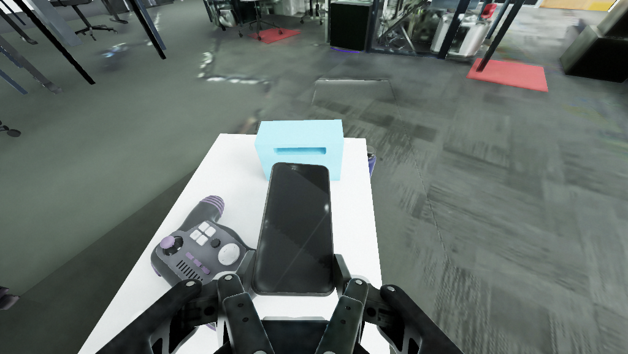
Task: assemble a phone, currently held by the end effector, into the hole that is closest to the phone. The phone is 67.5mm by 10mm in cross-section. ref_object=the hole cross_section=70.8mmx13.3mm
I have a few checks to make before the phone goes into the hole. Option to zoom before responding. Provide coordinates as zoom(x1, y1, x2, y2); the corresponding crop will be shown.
zoom(180, 40, 440, 300)
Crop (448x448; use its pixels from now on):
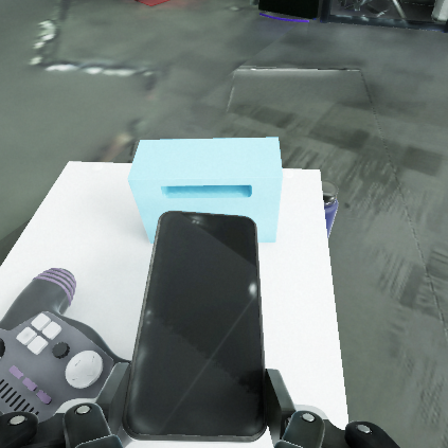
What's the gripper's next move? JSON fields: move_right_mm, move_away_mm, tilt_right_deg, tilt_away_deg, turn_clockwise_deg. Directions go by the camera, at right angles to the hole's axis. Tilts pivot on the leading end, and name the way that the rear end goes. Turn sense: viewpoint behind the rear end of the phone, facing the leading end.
{"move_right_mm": -3.0, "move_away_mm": 7.6, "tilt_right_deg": -1, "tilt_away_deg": -1, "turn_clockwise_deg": -8}
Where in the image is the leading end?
(208, 216)
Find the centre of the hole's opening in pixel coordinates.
(206, 191)
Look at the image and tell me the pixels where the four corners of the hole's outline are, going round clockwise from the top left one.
(160, 186), (252, 184), (251, 197), (163, 198)
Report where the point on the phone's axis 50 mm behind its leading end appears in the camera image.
(204, 277)
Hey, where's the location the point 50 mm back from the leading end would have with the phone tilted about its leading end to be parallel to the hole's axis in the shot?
(203, 276)
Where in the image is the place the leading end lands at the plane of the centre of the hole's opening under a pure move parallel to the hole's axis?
(211, 185)
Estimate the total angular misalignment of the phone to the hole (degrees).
2°
